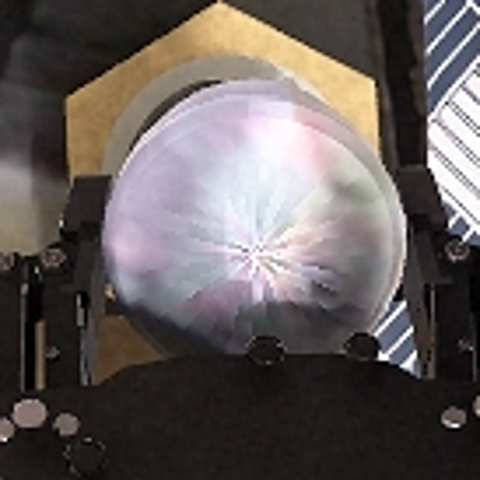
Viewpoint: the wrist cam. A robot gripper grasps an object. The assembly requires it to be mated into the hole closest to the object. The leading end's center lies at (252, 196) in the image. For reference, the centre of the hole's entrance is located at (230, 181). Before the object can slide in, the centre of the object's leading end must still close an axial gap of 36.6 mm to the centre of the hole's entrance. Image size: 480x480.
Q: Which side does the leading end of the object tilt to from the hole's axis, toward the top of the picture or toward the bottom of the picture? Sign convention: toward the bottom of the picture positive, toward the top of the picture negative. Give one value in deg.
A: -7
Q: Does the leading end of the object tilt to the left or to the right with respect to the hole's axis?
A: Right
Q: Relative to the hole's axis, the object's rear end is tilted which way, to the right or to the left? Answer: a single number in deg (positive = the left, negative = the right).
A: 10
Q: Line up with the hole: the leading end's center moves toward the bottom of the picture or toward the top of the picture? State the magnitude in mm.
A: 0 mm
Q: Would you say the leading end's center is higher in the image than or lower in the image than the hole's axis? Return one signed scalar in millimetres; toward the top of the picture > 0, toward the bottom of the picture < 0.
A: 0
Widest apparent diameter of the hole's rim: 210 px
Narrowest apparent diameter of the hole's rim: 205 px
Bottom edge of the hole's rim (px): (230, 284)
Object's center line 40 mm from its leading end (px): (254, 239)
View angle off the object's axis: 13 degrees
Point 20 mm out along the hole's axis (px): (242, 188)
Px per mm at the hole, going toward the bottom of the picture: 3.3
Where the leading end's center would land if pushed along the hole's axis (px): (228, 183)
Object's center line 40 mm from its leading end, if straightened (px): (289, 217)
